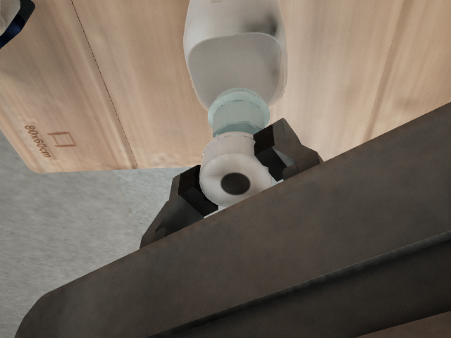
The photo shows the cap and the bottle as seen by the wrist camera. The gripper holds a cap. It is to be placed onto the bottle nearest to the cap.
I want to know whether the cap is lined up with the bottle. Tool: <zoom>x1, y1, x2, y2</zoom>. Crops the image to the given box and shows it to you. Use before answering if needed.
<zoom>180, 130, 290, 240</zoom>
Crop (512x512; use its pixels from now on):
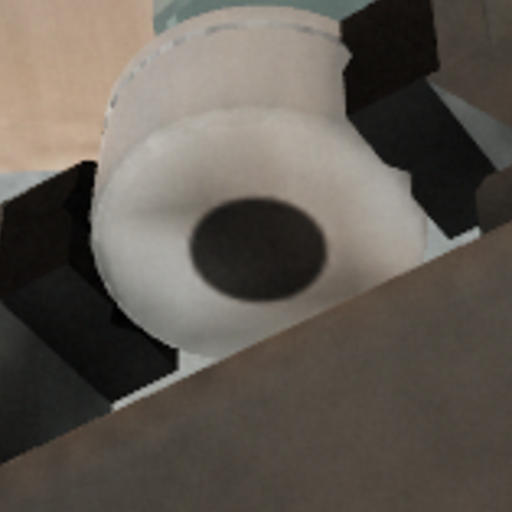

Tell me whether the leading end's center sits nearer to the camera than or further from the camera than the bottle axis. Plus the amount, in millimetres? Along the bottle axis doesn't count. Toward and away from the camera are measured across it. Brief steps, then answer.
Leading end at (262, 136), bottle at (277, 46)
Gap along the axis ≈ 9.6 mm
Pushed straight on, it lands at (260, 65)
Its miss has a component of 18.1 px further from the camera
Scale that way ≈ 6.71 px/mm
Offset = 18.1 / 6.71 = 2.7 mm
Answer: 2.7 mm further

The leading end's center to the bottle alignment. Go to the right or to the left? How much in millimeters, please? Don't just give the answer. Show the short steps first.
Leading end at (262, 136), bottle at (277, 46)
Gap along the axis ≈ 9.6 mm
Pushed straight on, it lands at (260, 65)
Its miss has a component of 16.7 px to the left
Scale that way ≈ 9.72 px/mm
Offset = 16.7 / 9.72 = 1.7 mm
Answer: 1.7 mm right

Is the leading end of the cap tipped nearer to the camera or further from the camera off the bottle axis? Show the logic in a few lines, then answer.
Leading end at (262, 136)
10 mm back along its center line: (259, 199)
If it were straight, that would be at (263, 215)
The difference has a component of 13.4 px nearer to the camera
At about 6.5 px/mm, that's 13.4 / 6.5 = 2.1 mm
Its rear end leans asin(2.1 / 10) = 12° that way, so its leading end points further from the camera
Answer: Further
